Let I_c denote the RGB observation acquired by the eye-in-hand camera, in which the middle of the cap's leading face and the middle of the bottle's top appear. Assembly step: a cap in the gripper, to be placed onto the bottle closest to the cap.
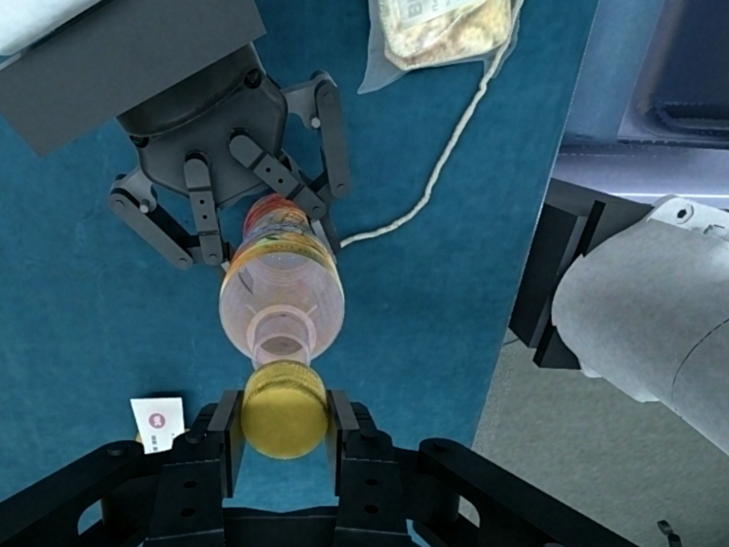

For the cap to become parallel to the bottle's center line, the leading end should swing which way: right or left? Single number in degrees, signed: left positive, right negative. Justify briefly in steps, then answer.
Leading end at (285, 396)
20 mm back along its center line: (284, 423)
If it were straight, that would be at (284, 431)
The difference has a component of 0.4 px right
At about 2.95 px/mm, that's 0.4 / 2.95 = 0.1 mm
Its tail end leans asin(0.1 / 20) = 0° that way
So: 0

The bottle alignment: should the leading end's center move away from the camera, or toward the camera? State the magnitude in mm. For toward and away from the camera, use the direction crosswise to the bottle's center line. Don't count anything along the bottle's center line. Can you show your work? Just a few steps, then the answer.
Leading end at (285, 396), bottle at (281, 359)
Gap along the axis ≈ 24.8 mm
Pushed straight on, it lands at (285, 363)
Its miss has a component of 3.7 px away from the camera
Scale that way ≈ 2.0 px/mm
Offset = 3.7 / 2.0 = 1.8 mm
So: Toward, 1.8 mm

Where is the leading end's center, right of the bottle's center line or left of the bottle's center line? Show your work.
Leading end at (285, 396), bottle at (281, 359)
Gap along the axis ≈ 24.8 mm
Pushed straight on, it lands at (285, 363)
Its miss has a component of 4.7 px right
Scale that way ≈ 2.34 px/mm
Offset = 4.7 / 2.34 = 2.0 mm
So: Right

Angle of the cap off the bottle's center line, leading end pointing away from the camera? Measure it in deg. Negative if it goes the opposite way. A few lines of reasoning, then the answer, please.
Leading end at (285, 396)
20 mm back along its center line: (284, 423)
If it were straight, that would be at (284, 431)
The difference has a component of 7.4 px toward the camera
At about 2.3 px/mm, that's 7.4 / 2.3 = 3.2 mm
Its tail end leans asin(3.2 / 20) = 9° that way, so its leading end points away from the camera
So: 9

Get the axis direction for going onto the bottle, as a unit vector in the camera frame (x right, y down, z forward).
[-0.03, -0.51, 0.86]
